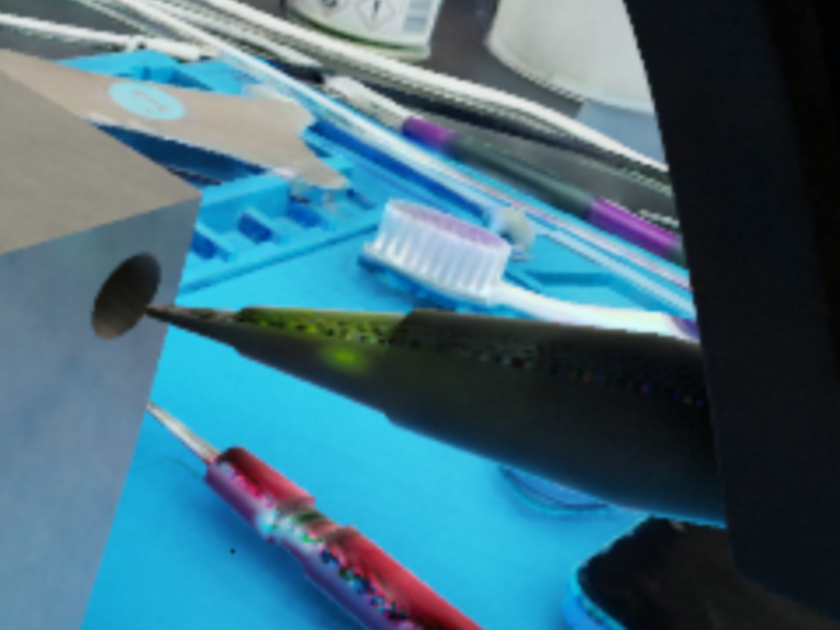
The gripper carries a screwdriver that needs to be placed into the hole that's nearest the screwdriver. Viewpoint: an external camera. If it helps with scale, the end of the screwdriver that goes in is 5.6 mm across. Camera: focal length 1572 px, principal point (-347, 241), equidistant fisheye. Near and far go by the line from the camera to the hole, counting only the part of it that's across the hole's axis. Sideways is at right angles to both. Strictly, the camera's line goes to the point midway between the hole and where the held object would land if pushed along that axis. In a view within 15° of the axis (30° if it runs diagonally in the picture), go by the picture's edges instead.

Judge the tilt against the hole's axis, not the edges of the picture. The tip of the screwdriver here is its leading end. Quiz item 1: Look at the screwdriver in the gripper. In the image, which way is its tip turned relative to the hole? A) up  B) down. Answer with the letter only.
B
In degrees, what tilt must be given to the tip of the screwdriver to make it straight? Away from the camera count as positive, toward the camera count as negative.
-11°
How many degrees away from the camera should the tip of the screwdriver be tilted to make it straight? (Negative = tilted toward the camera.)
-11°
